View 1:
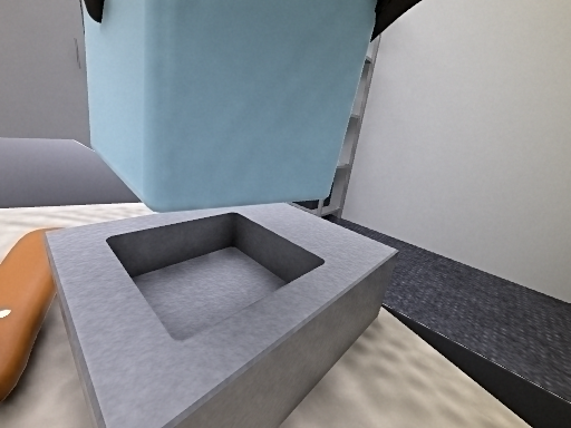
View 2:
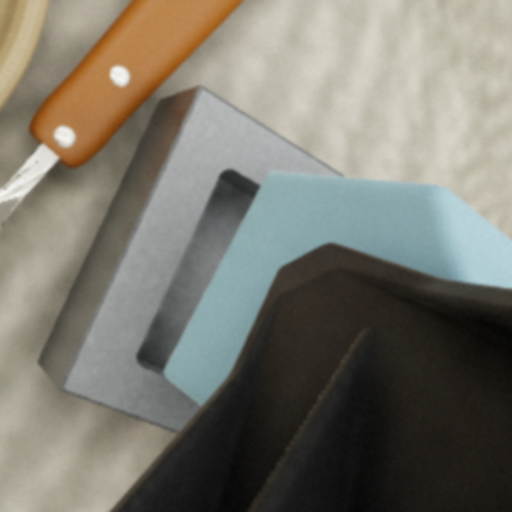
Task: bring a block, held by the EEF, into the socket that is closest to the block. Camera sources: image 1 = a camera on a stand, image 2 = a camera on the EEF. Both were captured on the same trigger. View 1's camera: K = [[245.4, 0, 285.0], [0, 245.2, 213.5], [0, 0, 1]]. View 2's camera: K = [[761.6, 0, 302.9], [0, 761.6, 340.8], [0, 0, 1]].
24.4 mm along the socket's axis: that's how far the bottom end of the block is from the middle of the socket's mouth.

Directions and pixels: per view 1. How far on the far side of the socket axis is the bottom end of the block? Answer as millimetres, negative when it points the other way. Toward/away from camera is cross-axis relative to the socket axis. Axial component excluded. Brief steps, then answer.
View 1: leading end at (212, 176), socket at (218, 249)
View 2: leading end at (297, 317), socket at (265, 305)
Let g be the gap along the axis, d the offset away from view 1's camera, and s the offset to the right in view 1
s ≈ -2.2 mm
In view 1 it looks 20.0 mm out along the axis: 0.87 g + 0.49 d + 0.01 s = 20.0
In view 2 it looks 0.4 mm across the axis (down is positive): -0.77 d + 0.64 s = 0.4
Solving: g = 24.3 mm, d = -2.3 mm
Final answer: -2.3

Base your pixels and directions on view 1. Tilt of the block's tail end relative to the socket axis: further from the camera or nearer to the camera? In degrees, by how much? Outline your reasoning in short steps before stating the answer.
Leading end at (212, 176)
30 mm back along its center line: (225, 52)
If it were straight, that would be at (215, 49)
The difference has a component of 0.2 px further from the camera
At about 0.98 px/mm, that's 0.2 / 0.98 = 0.2 mm
Its tail end leans asin(0.2 / 30) = 0° that way
Final answer: 0 degrees

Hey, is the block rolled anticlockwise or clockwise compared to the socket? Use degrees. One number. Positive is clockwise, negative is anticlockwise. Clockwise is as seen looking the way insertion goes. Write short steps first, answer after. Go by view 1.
Across its leading end, its midline runs from (111, 174) to (274, 177)
Matched to the socket, that would run from (112, 175) to (272, 176)
So it's rolled about 3° clockwise
Final answer: 3
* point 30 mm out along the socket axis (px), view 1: (221, 155)
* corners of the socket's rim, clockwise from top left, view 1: (103, 237), (235, 211), (328, 261), (176, 345)
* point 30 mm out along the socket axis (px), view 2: (322, 323)
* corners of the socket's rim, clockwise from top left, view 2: (224, 164), (380, 255), (301, 431), (132, 363)
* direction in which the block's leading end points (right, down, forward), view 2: [-0.49, -0.23, 0.84]
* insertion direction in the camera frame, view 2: [-0.45, -0.17, 0.87]
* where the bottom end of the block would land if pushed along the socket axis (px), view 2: (253, 303)
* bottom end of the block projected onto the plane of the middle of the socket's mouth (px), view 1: (210, 253)
